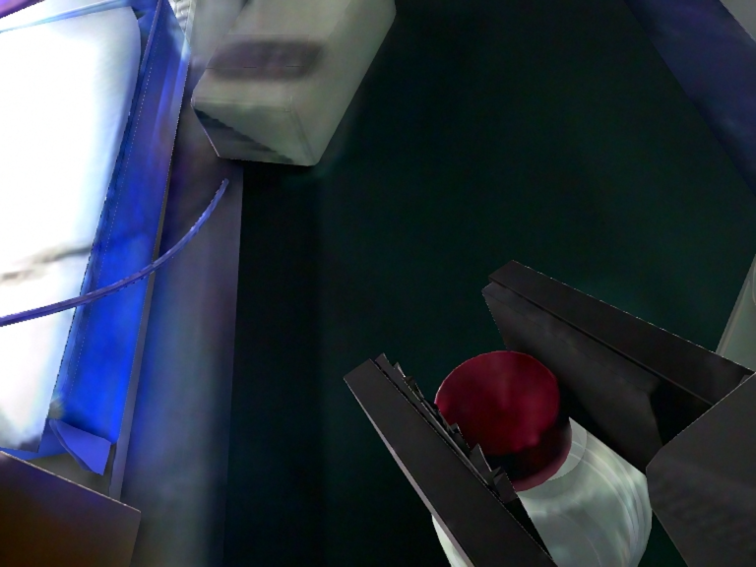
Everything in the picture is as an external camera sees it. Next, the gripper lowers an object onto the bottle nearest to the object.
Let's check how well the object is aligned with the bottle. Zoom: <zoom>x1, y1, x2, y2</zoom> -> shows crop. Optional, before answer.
<zoom>420, 280, 700, 560</zoom>
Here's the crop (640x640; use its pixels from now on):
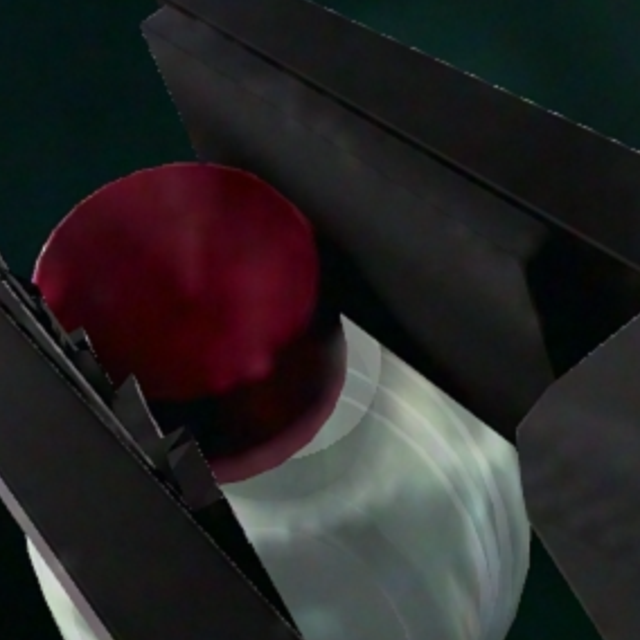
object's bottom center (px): [204, 362]
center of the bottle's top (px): [261, 349]
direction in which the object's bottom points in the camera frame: [0.33, 0.70, 0.64]
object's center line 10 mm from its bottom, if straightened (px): [198, 315]
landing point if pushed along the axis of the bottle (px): [208, 403]
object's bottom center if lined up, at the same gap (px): [260, 305]

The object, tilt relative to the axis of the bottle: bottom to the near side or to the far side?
near side

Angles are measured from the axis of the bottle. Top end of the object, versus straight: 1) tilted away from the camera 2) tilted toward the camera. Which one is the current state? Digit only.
1

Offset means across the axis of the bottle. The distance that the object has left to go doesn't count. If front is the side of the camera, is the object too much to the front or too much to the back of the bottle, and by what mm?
Too much to the front, 5.4 mm.

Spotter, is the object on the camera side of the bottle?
Yes
